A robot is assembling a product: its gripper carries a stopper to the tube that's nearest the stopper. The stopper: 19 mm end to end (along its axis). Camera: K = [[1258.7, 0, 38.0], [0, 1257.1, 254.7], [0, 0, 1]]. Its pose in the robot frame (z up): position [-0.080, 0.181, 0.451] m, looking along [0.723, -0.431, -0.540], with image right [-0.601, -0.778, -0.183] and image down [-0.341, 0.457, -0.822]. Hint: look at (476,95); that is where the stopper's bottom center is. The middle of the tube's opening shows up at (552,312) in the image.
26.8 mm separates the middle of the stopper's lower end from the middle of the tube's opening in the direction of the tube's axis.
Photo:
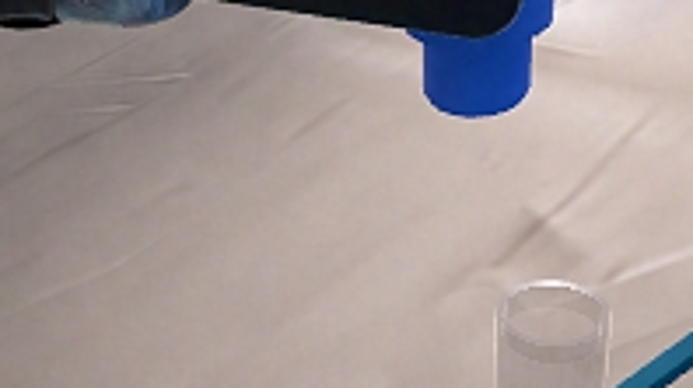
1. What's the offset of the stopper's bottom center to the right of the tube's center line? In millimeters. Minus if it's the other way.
-7.9
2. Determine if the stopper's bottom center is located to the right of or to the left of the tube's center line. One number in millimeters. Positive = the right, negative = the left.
-7.9
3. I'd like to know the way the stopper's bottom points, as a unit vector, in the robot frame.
[0.01, 0.00, -1.00]
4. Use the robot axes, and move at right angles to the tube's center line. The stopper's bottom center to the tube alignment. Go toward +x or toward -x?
-x
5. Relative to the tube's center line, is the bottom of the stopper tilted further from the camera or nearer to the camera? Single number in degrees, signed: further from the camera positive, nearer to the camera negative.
1
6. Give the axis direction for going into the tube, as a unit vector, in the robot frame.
[0.00, 0.00, -1.00]
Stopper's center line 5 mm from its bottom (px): (476,49)
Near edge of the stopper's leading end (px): (473,120)
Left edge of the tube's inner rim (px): (503,311)
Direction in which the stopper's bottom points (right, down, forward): [0.18, 0.82, 0.55]
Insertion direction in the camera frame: [0.18, 0.82, 0.54]
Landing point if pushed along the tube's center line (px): (474,312)
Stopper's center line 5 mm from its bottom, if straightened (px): (476,49)
